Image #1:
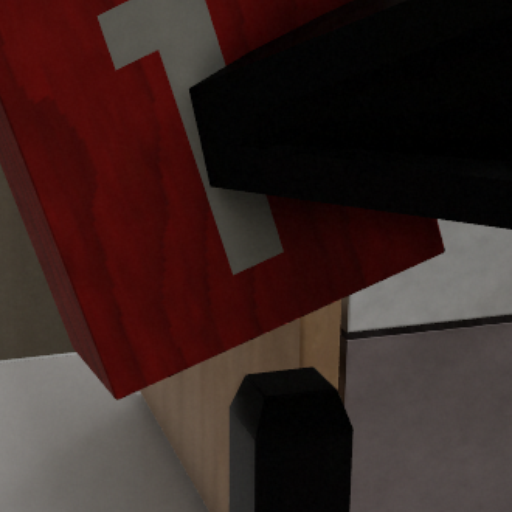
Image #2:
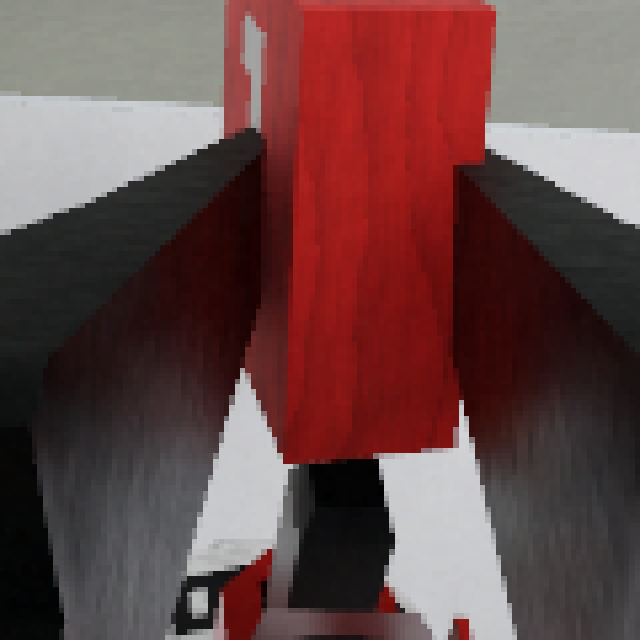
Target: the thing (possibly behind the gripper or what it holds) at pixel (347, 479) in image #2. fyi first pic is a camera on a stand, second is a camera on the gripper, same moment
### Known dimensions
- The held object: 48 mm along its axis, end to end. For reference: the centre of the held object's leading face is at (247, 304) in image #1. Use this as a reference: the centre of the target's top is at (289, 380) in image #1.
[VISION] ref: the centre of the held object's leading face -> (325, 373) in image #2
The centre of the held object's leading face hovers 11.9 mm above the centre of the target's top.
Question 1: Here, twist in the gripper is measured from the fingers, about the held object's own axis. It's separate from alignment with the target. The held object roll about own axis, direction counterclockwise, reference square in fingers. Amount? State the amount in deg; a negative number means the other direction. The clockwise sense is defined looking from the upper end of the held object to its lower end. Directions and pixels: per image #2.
15
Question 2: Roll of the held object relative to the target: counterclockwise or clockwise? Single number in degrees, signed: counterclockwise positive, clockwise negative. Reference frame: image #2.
10
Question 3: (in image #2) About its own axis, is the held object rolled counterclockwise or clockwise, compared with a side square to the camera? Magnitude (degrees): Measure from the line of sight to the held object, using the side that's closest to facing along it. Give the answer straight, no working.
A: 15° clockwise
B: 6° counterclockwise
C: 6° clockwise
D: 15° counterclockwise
D
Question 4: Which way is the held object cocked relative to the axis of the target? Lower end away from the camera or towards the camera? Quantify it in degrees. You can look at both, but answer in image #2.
towards, 16°
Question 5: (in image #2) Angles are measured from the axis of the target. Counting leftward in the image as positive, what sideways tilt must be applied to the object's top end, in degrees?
-7°
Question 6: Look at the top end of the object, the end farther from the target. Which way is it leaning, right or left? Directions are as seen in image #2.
Left
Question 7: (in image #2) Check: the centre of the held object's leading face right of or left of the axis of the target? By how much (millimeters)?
left, 5.1 mm
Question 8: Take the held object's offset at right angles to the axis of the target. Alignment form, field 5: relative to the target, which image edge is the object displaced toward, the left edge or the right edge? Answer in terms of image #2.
Left edge
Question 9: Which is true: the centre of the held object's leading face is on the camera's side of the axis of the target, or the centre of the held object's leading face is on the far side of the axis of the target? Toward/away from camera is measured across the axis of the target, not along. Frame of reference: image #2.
far side
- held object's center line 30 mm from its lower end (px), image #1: (171, 72)
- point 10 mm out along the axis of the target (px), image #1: (290, 304)
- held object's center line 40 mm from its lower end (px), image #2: (344, 40)
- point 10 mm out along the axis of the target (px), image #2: (360, 422)
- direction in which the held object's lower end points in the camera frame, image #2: [-0.07, 0.94, 0.33]
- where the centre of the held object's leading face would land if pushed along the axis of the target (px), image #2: (312, 441)
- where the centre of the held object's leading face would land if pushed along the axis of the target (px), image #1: (247, 396)
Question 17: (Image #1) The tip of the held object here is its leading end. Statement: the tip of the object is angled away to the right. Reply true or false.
true
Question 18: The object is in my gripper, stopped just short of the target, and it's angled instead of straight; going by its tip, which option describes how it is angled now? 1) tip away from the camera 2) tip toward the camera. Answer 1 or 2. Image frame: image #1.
1
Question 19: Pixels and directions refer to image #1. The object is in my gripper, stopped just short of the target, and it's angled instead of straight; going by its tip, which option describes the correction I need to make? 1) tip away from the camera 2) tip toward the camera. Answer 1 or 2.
2
